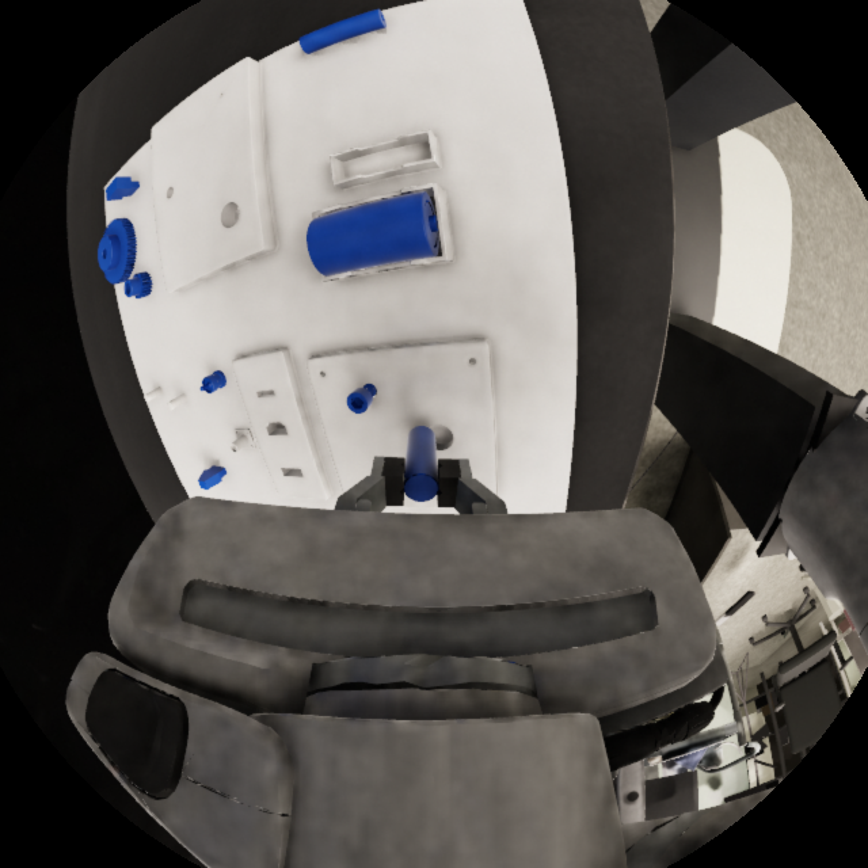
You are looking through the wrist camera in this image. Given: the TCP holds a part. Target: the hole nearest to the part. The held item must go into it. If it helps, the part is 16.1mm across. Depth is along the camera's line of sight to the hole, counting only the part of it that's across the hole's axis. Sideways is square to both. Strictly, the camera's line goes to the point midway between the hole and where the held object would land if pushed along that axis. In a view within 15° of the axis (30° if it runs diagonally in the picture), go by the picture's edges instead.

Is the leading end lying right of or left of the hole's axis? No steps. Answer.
Left
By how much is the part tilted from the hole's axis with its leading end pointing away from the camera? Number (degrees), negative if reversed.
6
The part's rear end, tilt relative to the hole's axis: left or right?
Right
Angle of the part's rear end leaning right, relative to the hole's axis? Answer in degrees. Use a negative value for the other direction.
12
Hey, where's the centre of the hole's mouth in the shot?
[439, 437]
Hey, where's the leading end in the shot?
[421, 438]
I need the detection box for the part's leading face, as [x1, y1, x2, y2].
[407, 425, 435, 450]
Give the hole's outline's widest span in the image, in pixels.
29
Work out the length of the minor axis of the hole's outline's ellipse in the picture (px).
25
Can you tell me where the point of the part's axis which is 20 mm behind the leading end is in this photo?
[421, 455]
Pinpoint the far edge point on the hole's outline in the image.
[434, 449]
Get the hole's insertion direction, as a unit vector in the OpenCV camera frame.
[0.20, -0.47, 0.86]
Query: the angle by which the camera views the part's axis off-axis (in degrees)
28
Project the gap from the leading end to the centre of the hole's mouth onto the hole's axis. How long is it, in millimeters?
7.0 mm
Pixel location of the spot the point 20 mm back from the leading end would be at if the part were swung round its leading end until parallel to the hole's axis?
[412, 456]
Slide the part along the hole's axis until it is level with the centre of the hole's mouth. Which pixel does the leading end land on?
[424, 432]
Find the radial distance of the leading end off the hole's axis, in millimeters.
9.5
